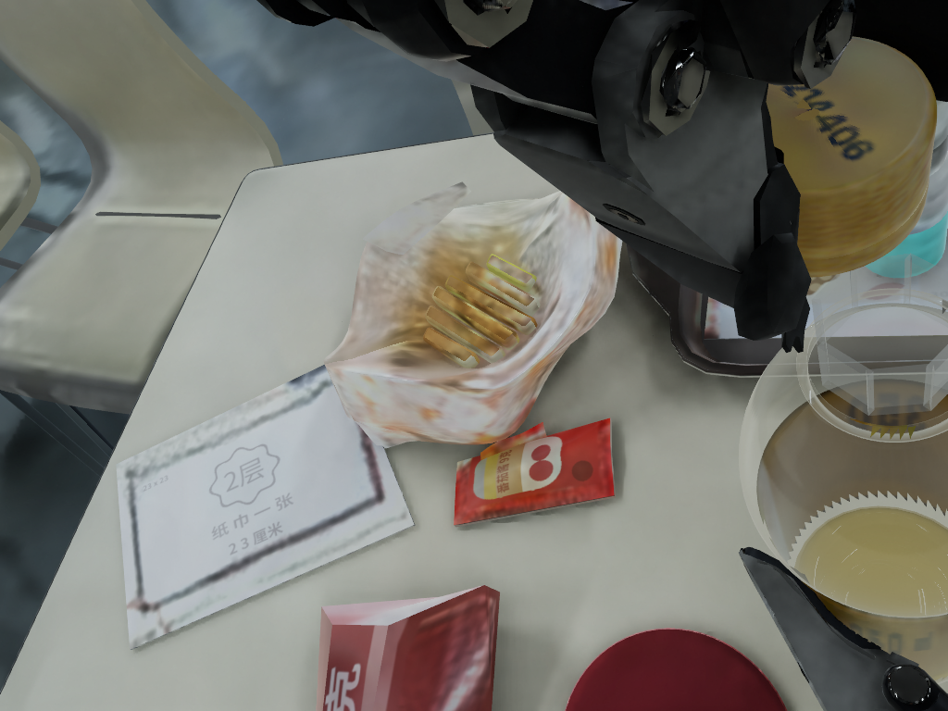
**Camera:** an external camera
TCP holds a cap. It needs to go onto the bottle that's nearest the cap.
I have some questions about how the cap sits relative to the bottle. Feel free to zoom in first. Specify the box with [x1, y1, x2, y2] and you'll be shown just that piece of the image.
[498, 60, 948, 510]
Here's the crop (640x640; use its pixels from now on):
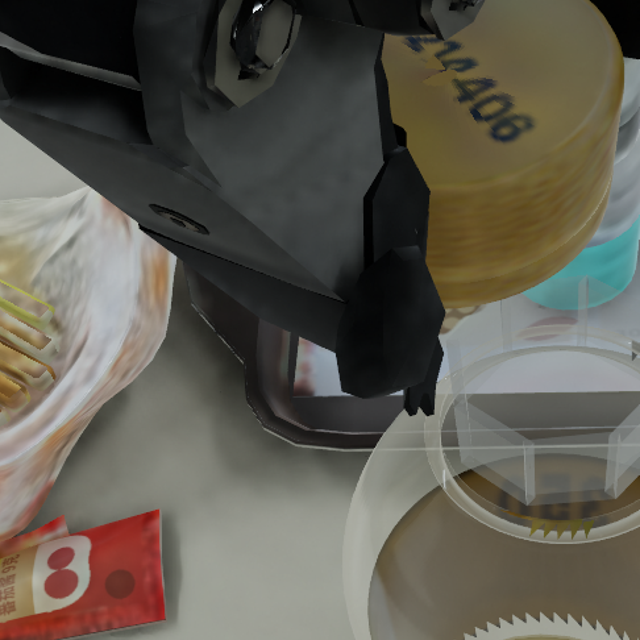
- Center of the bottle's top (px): (558, 360)
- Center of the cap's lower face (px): (446, 192)
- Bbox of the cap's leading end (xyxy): [298, 83, 609, 312]
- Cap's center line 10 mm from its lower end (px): (446, 125)
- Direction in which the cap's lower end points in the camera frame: [0.34, 0.48, 0.81]
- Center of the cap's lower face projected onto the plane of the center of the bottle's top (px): (458, 324)
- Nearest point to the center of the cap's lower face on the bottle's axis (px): (561, 226)
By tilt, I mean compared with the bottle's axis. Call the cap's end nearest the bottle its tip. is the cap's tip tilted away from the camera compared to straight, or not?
yes
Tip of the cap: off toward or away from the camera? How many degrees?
Away, 2°
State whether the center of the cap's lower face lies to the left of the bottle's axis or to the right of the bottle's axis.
Left
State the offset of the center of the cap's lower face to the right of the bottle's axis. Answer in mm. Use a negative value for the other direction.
-10.2
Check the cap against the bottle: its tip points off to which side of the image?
Left
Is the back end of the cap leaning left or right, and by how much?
Right, 3°
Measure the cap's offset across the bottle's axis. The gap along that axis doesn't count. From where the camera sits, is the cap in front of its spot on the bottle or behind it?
behind
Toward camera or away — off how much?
5.7 mm away from the camera.
